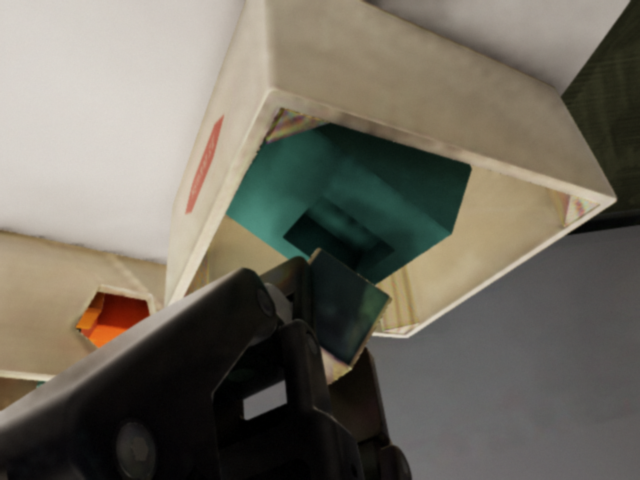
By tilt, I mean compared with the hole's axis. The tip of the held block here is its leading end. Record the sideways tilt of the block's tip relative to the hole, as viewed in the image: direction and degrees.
Right, 7°
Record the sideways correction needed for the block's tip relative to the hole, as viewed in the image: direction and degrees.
Left, 7°
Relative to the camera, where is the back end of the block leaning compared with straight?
Away from the camera
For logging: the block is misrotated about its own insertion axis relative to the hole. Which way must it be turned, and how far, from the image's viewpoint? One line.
clockwise 11 degrees
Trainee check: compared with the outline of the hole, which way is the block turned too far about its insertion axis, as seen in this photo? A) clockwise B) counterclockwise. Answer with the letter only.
B
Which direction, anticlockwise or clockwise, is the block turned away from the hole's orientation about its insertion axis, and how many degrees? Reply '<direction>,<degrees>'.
anticlockwise,11
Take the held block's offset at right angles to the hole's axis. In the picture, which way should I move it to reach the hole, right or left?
left
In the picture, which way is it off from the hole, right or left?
right
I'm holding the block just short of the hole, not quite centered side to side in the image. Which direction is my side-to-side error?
Rightward.
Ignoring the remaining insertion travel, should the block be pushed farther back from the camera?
No.
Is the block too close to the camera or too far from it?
Too far
